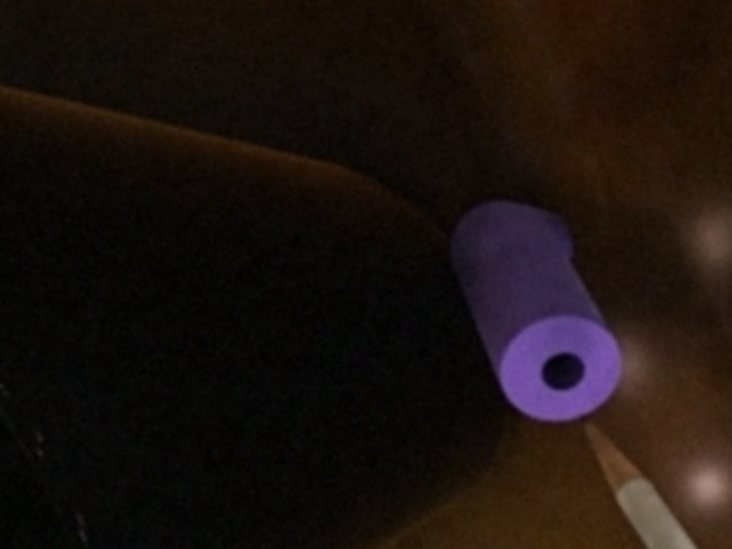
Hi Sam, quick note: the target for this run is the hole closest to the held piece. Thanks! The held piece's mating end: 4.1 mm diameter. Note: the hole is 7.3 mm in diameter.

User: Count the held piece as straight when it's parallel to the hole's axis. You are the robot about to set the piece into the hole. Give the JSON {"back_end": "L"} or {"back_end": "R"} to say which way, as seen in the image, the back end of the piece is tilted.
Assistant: {"back_end": "R"}
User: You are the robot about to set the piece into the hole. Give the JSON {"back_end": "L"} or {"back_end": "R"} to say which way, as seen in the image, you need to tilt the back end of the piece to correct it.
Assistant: {"back_end": "L"}
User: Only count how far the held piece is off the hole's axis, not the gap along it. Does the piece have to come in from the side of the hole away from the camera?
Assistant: Yes
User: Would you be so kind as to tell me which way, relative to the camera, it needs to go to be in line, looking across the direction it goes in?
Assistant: Toward the camera
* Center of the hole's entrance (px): (563, 372)
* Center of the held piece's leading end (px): (582, 416)
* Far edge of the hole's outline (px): (571, 388)
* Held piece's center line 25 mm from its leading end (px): (645, 510)
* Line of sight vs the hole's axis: 38°
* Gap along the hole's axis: 4.7 mm
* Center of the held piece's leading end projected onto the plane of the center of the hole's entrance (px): (574, 399)
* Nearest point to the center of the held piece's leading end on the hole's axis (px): (571, 389)
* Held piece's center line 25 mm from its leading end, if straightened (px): (632, 519)
